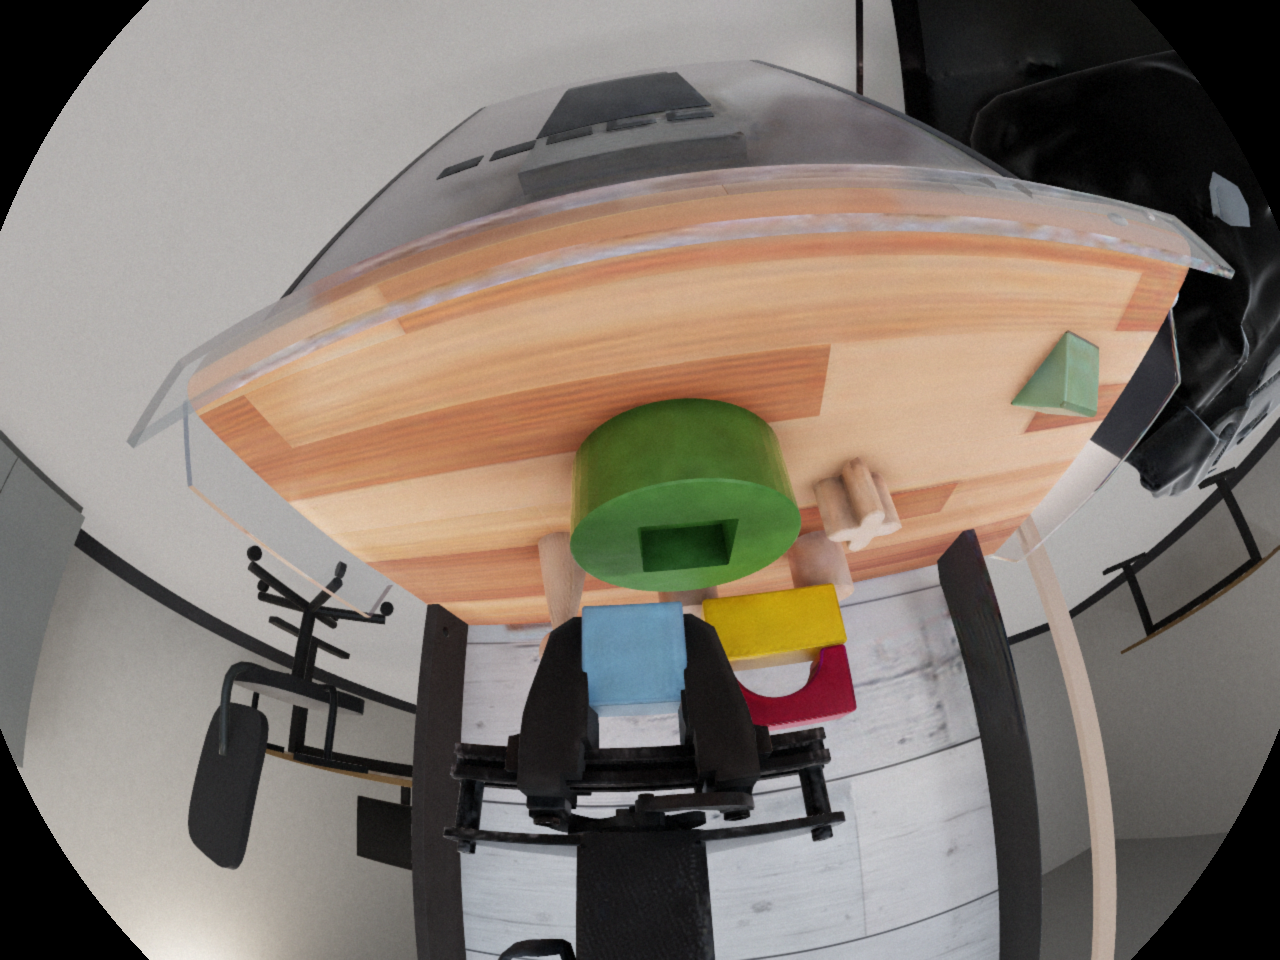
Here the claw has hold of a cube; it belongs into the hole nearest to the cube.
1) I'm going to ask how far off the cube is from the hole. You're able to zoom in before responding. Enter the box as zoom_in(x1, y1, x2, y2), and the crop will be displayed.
zoom_in(460, 430, 800, 770)
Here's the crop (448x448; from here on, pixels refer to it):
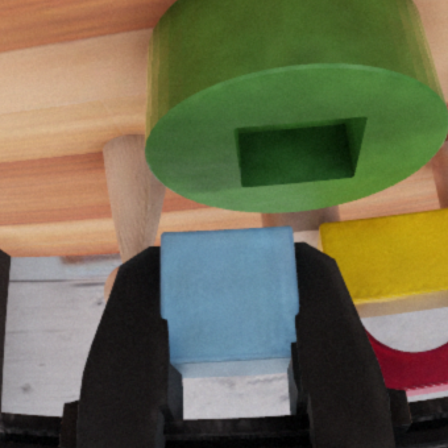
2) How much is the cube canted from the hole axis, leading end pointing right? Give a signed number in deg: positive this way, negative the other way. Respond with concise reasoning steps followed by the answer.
Leading end at (229, 250)
20 mm back along its center line: (232, 332)
If it were straight, that would be at (234, 331)
The difference has a component of 1.2 px left
At about 4.43 px/mm, that's 1.2 / 4.43 = 0.3 mm
Its back end leans asin(0.3 / 20) = 1° that way, so its leading end points right
Answer: 1
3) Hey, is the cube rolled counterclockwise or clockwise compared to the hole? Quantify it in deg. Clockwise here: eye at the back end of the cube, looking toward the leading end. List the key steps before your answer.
Across its leading end, its midline runs from (169, 252) to (289, 246)
Matched to the hole, that would run from (169, 253) to (289, 245)
So it's rolled about 2° clockwise
Answer: clockwise, 2 deg
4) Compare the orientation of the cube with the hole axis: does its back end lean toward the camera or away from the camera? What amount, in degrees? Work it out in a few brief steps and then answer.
Leading end at (229, 250)
20 mm back along its center line: (232, 332)
If it were straight, that would be at (234, 331)
The difference has a component of 0.0 px away from the camera
At about 0.89 px/mm, that's 0.0 / 0.89 = 0.0 mm
Its back end leans asin(0.0 / 20) = 0° that way
Answer: 0 deg
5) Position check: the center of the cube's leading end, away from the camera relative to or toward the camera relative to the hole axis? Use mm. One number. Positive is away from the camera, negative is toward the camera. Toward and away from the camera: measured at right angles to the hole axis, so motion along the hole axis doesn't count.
0.3
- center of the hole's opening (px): (299, 155)
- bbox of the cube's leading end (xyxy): [159, 223, 292, 270]
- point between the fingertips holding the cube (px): (231, 274)
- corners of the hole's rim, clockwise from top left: (233, 128), (367, 116), (354, 177), (241, 187)
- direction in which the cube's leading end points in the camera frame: [-0.04, -0.81, 0.58]
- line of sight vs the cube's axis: 71 deg
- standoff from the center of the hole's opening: 23.5 mm
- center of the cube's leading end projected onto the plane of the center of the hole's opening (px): (224, 162)
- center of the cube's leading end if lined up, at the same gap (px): (309, 242)
